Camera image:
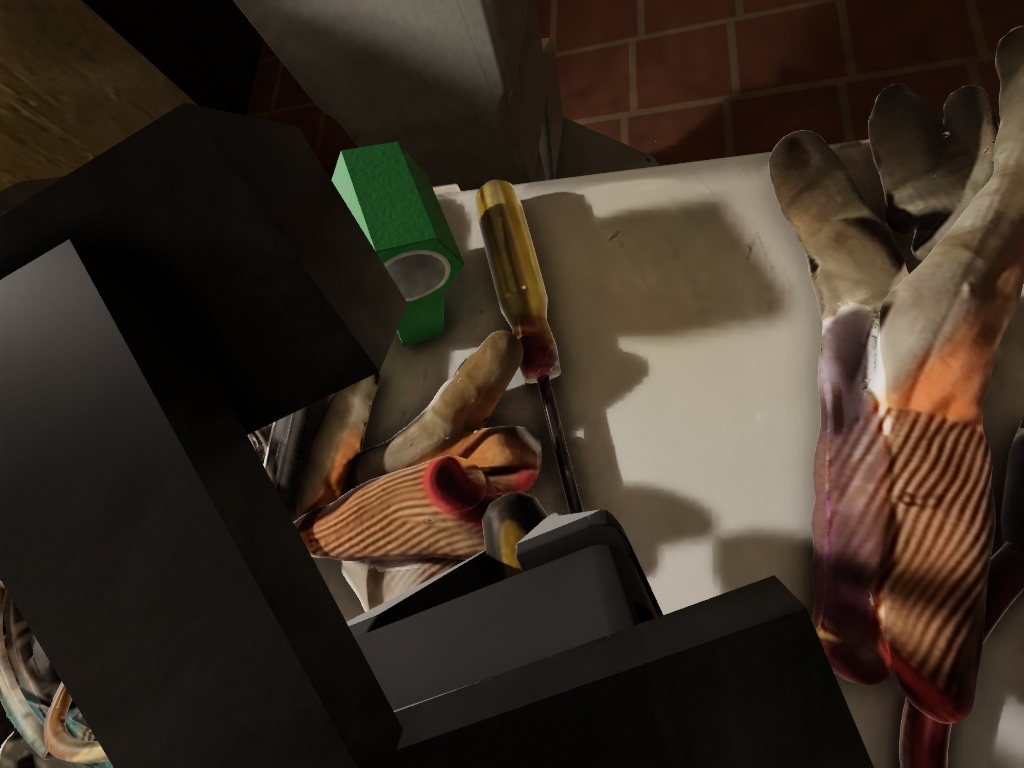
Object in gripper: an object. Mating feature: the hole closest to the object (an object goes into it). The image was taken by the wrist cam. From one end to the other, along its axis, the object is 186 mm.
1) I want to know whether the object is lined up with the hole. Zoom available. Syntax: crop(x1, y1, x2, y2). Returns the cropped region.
crop(240, 110, 730, 600)
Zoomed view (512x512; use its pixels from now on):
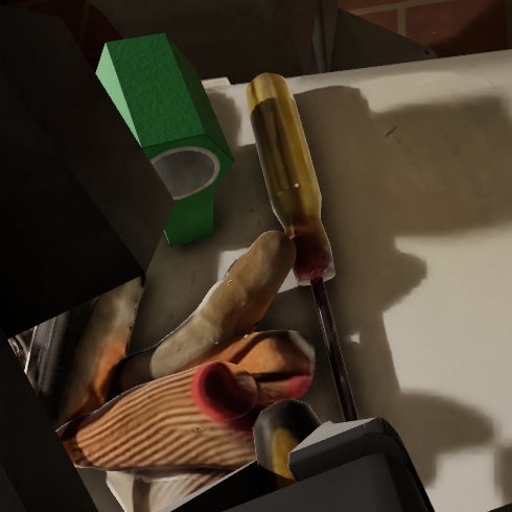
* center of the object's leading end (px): (275, 402)
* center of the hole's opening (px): (180, 175)
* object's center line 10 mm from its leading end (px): (285, 429)
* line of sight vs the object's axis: 86.6 degrees
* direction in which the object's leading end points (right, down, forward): [-0.38, -0.87, 0.30]
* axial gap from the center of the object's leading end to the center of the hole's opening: 99.1 mm
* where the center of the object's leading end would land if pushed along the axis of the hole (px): (191, 180)
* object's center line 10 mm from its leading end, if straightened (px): (285, 429)

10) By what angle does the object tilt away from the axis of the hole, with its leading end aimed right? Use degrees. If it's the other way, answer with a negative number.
-0.9

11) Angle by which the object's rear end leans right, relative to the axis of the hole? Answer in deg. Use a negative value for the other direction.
+0.9

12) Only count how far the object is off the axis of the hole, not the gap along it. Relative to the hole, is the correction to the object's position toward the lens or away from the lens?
Toward the lens

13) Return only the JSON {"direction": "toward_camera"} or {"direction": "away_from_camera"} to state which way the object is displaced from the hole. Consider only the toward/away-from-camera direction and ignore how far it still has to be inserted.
{"direction": "away_from_camera"}
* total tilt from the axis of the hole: 0.9 degrees
